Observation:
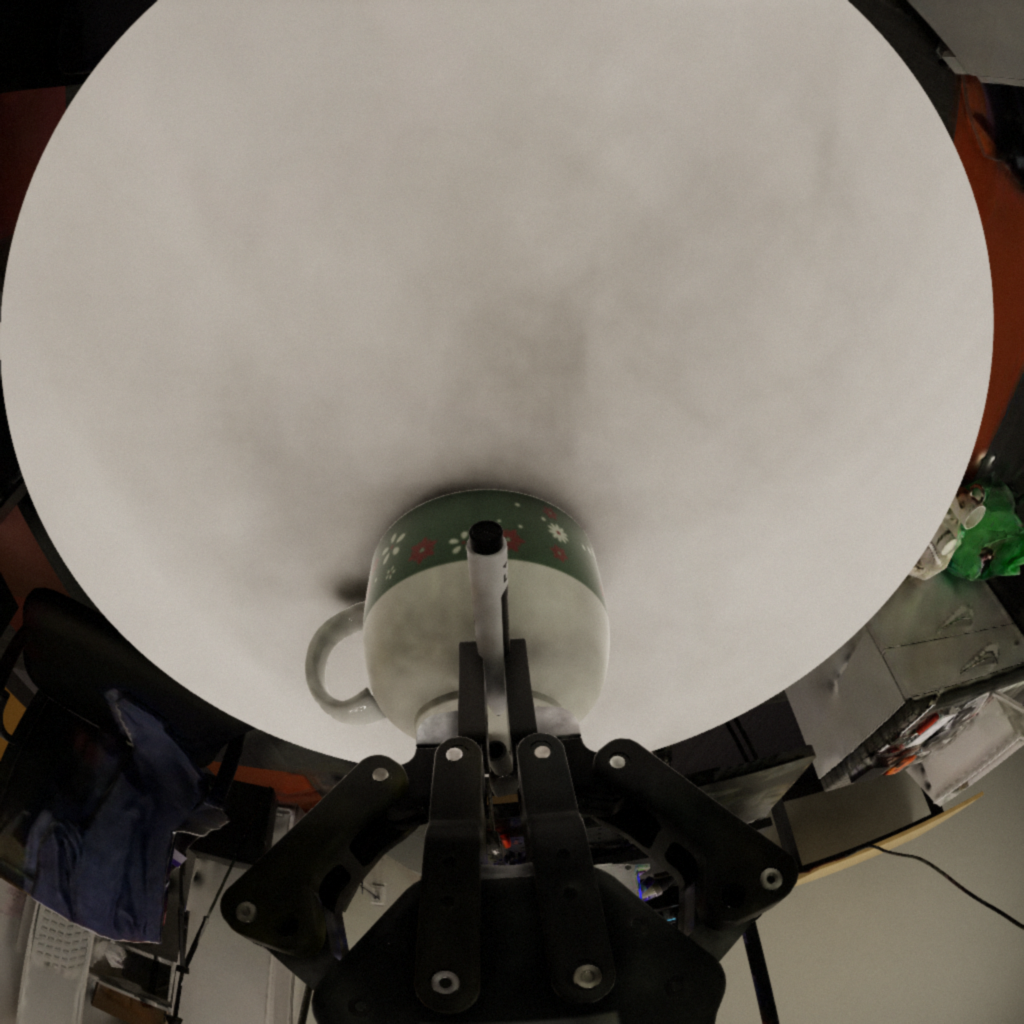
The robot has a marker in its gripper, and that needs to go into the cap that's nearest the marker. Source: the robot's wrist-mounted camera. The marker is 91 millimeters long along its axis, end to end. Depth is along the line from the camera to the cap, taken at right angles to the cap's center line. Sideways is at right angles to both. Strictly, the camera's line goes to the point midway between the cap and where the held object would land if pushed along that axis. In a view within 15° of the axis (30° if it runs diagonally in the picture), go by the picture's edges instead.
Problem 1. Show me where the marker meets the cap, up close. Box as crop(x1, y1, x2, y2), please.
crop(440, 620, 580, 760)
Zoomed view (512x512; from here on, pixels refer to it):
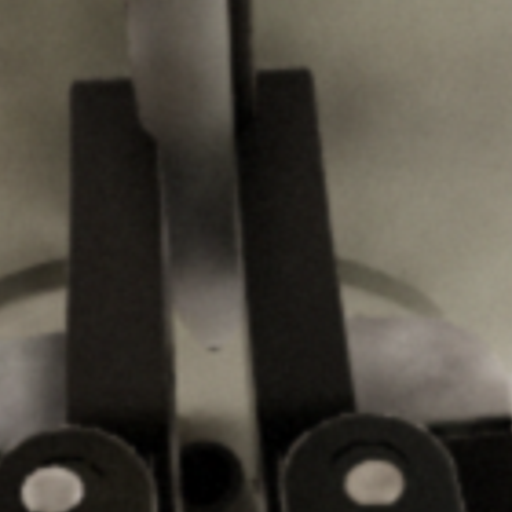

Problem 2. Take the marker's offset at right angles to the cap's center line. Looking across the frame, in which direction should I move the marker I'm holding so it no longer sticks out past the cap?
To the left.

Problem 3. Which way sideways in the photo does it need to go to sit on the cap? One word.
left

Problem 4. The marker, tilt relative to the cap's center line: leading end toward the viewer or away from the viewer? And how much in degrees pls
4° away

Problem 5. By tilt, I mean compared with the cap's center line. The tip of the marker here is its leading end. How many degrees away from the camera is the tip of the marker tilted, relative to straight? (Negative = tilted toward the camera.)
4°

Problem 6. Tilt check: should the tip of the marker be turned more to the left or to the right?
right

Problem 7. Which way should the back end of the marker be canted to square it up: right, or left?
It should be canted left.

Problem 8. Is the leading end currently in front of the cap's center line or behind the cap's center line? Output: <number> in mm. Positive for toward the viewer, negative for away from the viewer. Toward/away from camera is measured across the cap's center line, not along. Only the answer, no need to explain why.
4.2

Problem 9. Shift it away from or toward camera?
Away

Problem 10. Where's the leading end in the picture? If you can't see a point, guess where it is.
(213, 349)

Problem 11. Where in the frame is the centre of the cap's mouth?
(200, 477)

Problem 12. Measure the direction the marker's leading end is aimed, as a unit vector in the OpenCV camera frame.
[0.01, 0.77, 0.63]

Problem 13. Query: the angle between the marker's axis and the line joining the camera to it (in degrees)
28

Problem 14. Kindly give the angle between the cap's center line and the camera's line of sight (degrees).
27

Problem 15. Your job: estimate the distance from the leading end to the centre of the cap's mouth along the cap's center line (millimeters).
33.6

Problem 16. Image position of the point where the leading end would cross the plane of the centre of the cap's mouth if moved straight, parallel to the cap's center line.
(271, 480)

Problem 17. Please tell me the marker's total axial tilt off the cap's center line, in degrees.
9
